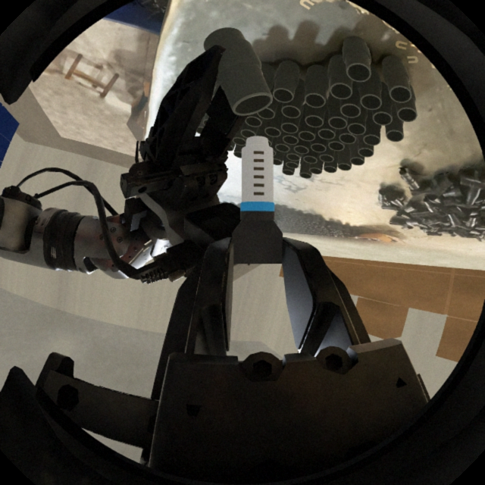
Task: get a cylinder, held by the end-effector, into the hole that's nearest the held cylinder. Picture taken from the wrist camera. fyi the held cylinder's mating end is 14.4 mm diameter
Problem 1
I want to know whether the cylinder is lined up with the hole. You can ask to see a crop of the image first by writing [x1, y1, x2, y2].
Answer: [110, 30, 350, 270]
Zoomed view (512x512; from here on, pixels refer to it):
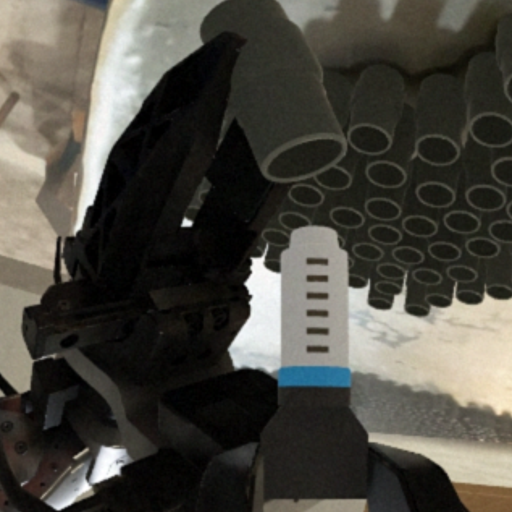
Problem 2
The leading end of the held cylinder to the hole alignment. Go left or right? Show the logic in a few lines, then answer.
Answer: Leading end at (314, 233), hole at (305, 160)
Gap along the axis ≈ 18.1 mm
Pushed straight in, it lands at (287, 166)
Its miss has a component of 19.3 px left
Scale that way ≈ 4.36 px/mm
Offset = 19.3 / 4.36 = 4.4 mm
Answer: Right
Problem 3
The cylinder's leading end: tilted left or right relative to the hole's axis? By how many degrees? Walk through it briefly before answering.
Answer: Leading end at (314, 233)
50 mm back along its center line: (314, 461)
If it were straight, that would be at (389, 449)
The difference has a component of 74.4 px left
At about 4.58 px/mm, that's 74.4 / 4.58 = 16.2 mm
Its rear end leans asin(16.2 / 50) = 19° that way, so its leading end points right
Answer: Right, 19°
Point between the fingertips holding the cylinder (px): (313, 451)
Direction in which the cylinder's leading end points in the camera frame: [0.00, -0.99, -0.13]
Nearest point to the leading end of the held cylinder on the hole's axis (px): (333, 227)
